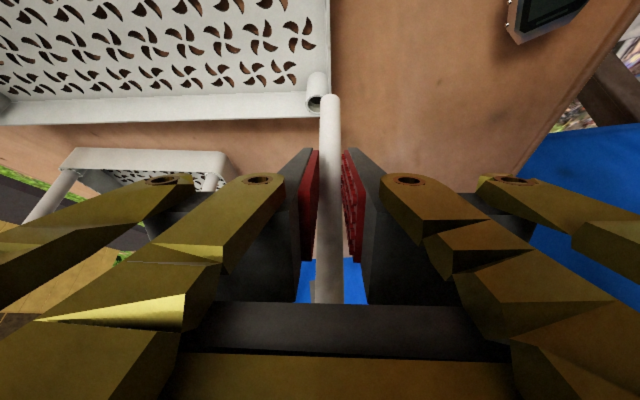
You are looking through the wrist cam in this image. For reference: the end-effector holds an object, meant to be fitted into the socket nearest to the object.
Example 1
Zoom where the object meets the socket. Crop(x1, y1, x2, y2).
crop(270, 40, 390, 160)
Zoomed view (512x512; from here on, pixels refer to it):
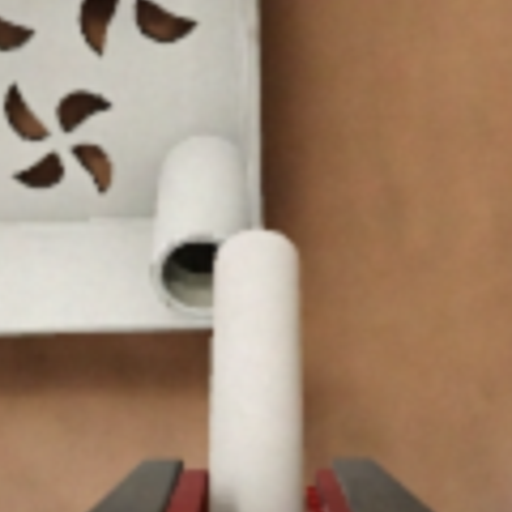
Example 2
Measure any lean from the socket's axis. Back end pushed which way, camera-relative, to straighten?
Toward the camera.
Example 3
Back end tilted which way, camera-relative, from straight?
Away from the camera.
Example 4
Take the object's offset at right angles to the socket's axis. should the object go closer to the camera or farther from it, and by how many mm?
farther from the camera, 9.5 mm
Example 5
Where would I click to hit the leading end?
(257, 263)
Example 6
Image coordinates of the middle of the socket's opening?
(201, 278)
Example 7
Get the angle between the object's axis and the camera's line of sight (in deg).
43 degrees
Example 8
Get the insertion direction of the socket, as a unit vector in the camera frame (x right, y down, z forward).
[0.03, -0.88, 0.48]
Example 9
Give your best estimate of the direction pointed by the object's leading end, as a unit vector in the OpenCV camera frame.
[0.02, -0.92, 0.39]
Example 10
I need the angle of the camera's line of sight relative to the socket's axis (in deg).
38 degrees
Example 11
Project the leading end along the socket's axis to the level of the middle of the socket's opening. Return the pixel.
(257, 225)
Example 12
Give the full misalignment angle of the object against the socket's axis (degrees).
6 degrees
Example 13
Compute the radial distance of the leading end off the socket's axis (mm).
12.6 mm
